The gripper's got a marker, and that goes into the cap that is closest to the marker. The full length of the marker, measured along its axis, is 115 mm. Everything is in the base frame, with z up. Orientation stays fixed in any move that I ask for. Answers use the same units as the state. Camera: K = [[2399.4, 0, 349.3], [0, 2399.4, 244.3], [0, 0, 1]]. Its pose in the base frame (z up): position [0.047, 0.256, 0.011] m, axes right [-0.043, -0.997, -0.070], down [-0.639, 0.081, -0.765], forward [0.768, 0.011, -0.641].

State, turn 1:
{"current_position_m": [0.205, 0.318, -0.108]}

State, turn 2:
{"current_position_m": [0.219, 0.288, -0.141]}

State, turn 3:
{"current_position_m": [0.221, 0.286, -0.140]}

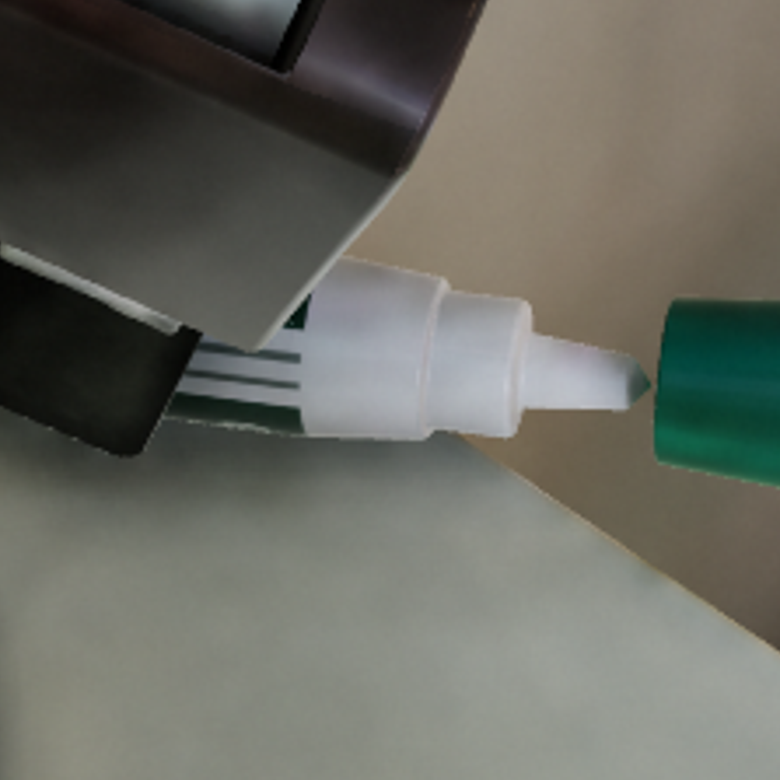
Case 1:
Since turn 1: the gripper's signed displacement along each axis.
[0.016, -0.032, -0.032]
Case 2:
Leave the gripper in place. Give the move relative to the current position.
[0.000, 0.000, 0.000]
